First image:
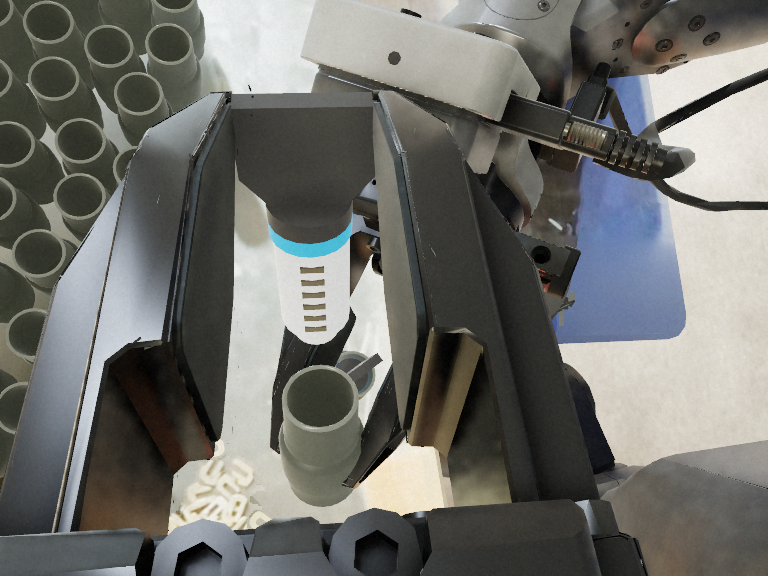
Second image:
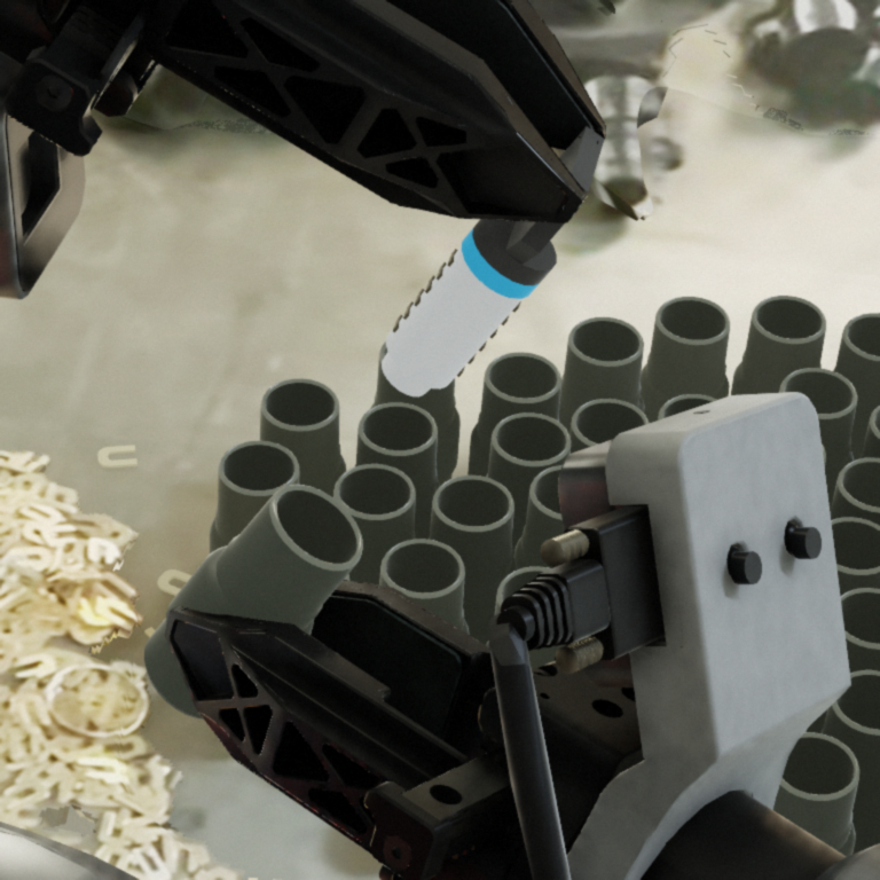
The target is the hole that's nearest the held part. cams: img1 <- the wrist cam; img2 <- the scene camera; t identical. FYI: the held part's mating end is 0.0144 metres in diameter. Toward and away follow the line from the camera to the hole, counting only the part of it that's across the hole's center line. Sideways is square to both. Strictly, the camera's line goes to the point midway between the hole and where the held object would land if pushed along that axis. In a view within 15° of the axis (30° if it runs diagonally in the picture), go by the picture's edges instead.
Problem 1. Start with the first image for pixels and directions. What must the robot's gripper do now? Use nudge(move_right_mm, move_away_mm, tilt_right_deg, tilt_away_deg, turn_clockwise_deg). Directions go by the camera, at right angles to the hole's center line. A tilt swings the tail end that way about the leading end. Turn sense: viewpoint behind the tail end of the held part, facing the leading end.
nudge(0.0, 5.7, 0, -1, 0)
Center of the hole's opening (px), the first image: (320, 395)
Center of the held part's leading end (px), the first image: (316, 326)
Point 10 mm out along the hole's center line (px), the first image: (319, 376)
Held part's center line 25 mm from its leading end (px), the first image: (311, 247)
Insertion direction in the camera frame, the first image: [-0.05, 0.64, 0.77]
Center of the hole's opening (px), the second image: (318, 524)
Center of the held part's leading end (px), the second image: (404, 376)
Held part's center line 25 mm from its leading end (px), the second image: (480, 286)
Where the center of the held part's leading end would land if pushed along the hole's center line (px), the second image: (294, 509)
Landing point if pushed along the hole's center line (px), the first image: (321, 414)
